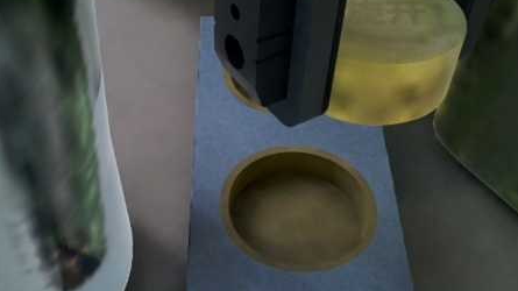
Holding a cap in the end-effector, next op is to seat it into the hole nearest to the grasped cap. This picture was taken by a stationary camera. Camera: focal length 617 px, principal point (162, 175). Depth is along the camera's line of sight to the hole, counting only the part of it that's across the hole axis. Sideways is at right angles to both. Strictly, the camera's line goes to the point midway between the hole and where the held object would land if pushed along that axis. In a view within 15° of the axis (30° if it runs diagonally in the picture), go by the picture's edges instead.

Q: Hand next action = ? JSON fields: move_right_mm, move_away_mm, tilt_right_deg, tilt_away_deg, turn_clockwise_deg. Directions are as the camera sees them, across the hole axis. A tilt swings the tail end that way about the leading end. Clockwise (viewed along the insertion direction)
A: {"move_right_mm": -7.2, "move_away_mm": -8.7, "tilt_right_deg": 3, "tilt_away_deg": -3, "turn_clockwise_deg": 0}
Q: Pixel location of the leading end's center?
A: (366, 77)
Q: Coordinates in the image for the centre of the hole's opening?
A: (297, 204)
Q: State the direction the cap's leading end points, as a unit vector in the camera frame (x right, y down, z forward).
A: [0.07, 0.67, 0.74]
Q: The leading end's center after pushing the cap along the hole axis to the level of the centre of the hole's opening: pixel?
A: (334, 184)
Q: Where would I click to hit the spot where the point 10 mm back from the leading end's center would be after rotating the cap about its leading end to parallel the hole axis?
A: (378, 37)
